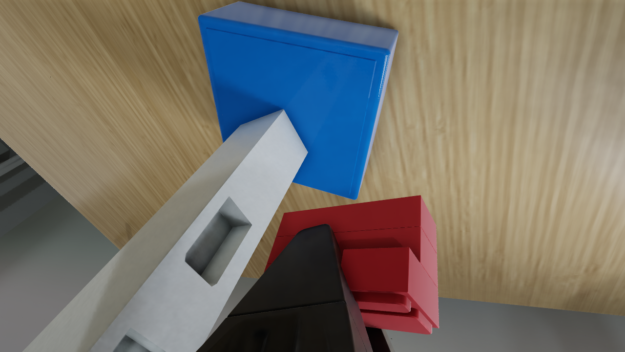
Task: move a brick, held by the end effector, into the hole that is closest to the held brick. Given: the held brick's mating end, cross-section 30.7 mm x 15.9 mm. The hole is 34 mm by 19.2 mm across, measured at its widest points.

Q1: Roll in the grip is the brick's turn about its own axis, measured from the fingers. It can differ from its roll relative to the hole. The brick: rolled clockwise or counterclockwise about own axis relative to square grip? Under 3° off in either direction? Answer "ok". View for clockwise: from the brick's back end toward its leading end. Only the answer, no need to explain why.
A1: Counterclockwise
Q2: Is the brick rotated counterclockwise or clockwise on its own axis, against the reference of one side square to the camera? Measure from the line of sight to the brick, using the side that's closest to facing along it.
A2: Clockwise
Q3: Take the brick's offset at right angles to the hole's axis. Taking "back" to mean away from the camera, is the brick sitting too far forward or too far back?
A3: too far forward
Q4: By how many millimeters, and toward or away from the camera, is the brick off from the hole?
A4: 4 mm toward the camera.
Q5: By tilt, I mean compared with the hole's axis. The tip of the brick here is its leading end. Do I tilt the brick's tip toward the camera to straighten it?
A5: Yes.
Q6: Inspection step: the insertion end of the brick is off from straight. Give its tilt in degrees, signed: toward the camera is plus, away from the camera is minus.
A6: -2.4°
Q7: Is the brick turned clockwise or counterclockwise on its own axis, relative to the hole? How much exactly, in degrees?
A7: 11.9° counterclockwise
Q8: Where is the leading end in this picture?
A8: [284, 262]
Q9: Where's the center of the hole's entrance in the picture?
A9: [221, 239]
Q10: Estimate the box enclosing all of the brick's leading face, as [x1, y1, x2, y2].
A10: [253, 212, 307, 317]
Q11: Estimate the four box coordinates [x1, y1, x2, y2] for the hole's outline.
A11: [182, 195, 252, 288]
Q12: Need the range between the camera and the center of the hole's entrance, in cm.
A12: 13.1 cm
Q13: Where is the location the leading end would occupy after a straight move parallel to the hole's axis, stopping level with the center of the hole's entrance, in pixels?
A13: [214, 265]
